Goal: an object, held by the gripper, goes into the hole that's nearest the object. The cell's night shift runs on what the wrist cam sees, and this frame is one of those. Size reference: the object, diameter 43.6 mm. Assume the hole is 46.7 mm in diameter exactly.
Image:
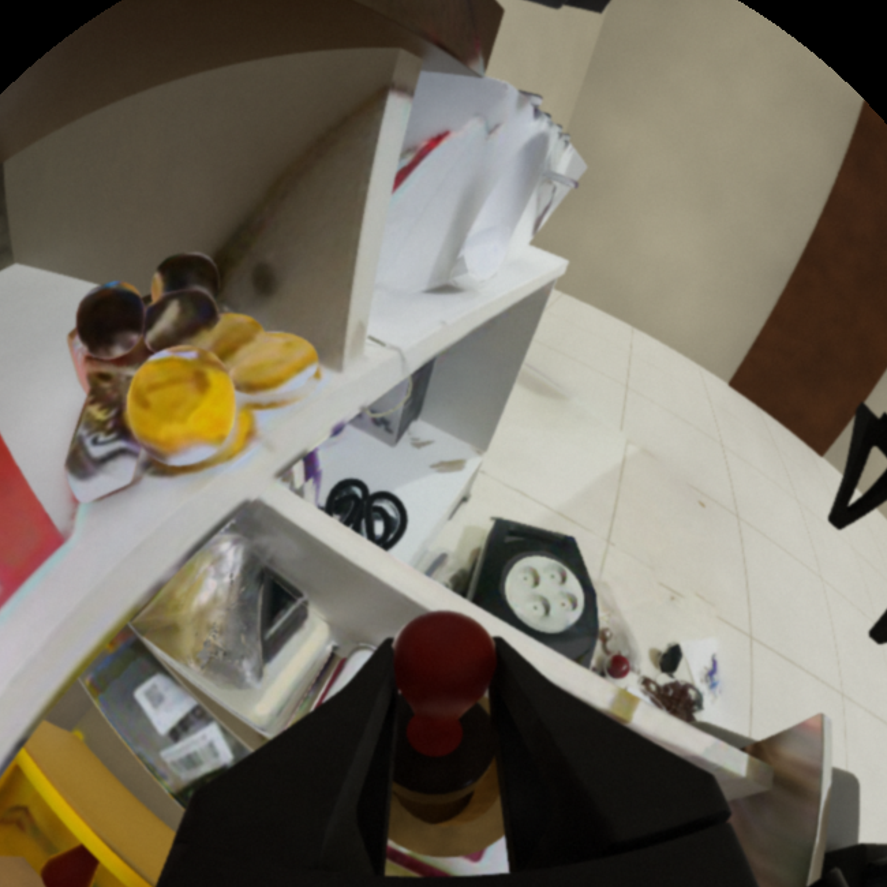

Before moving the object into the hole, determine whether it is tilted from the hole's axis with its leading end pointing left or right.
Right
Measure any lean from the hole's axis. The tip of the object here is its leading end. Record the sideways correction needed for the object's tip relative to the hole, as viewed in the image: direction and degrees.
Left, 9.2°
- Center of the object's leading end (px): x=432, y=750
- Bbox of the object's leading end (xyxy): [372, 702, 490, 804]
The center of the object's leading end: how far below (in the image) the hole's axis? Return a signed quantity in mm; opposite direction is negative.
-6
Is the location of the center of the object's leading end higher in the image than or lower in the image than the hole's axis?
Higher
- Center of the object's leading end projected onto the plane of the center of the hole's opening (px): x=427, y=754
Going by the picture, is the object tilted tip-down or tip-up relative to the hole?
tip-down
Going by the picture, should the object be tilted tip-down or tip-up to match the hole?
tip-up
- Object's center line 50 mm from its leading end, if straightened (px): x=472, y=722
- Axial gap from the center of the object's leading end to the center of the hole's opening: 9 mm
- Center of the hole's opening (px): x=448, y=769
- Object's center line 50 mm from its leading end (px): x=441, y=680
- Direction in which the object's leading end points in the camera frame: [-0.05, 0.82, 0.58]
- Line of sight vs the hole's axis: 15.9°
